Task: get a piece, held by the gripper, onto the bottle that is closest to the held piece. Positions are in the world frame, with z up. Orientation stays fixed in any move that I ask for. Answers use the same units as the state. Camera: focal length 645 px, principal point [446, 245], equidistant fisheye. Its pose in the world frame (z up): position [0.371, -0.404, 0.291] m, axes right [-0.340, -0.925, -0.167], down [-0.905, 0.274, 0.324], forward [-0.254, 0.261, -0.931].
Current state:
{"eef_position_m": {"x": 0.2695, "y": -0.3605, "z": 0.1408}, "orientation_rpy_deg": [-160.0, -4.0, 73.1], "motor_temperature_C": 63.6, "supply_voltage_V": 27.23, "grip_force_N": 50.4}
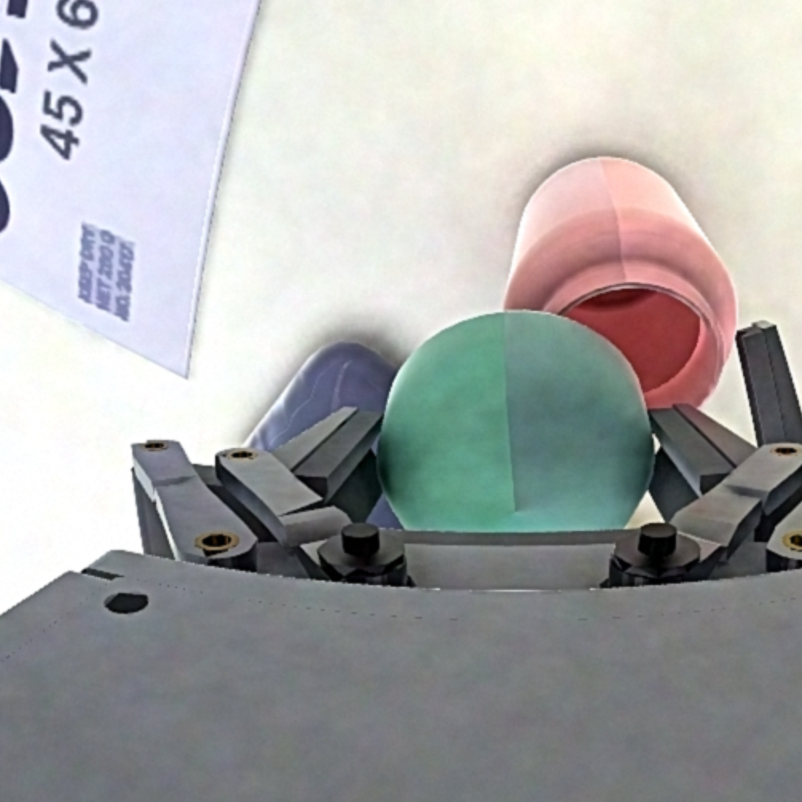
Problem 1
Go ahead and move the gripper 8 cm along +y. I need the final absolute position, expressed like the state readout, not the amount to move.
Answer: {"x": 0.2695, "y": -0.2805, "z": 0.1408}
